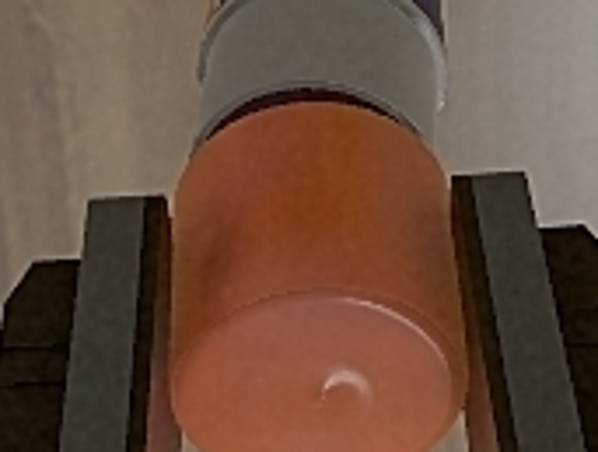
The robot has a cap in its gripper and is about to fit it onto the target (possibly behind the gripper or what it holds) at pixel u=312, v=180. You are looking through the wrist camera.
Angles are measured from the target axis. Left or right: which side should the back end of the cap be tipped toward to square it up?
Left

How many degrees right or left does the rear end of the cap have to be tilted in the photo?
5.1° left.

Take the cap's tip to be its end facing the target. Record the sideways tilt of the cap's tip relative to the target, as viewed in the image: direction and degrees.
Left, 5.1°
